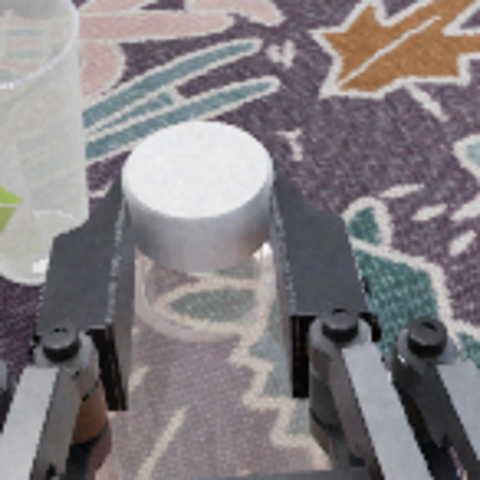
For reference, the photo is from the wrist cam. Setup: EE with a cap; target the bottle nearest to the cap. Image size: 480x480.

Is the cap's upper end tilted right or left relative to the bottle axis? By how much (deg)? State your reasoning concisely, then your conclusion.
Bottom at (201, 217)
10 mm back along its center line: (198, 185)
If it were straight, that would be at (199, 186)
The difference has a component of 0.4 px left
At about 4.63 px/mm, that's 0.4 / 4.63 = 0.1 mm
Its upper end leans asin(0.1 / 10) = 1° that way, so its bottom points right
=> Left, 1°
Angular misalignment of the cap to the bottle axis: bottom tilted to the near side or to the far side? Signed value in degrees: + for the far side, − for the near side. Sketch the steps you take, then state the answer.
Bottom at (201, 217)
10 mm back along its center line: (198, 185)
If it were straight, that would be at (199, 186)
The difference has a component of 1.5 px to the far side
At about 3.35 px/mm, that's 1.5 / 3.35 = 0.4 mm
Its upper end leans asin(0.4 / 10) = 2° that way, so its bottom points to the near side
=> -2
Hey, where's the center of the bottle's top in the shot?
(203, 270)
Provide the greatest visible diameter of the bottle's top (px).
154 px
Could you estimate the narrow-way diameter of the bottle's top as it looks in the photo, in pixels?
123 px
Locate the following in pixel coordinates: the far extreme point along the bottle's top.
(199, 213)
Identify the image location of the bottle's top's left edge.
(126, 276)
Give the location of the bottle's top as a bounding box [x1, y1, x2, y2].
[126, 213, 279, 335]
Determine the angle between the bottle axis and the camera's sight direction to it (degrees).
38°
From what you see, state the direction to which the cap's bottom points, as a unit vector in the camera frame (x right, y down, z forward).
[0.04, 0.76, 0.65]
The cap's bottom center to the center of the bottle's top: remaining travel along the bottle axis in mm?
19.5 mm
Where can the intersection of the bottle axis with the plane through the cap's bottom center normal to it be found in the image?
(199, 216)
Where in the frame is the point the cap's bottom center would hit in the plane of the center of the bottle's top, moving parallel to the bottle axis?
(204, 271)
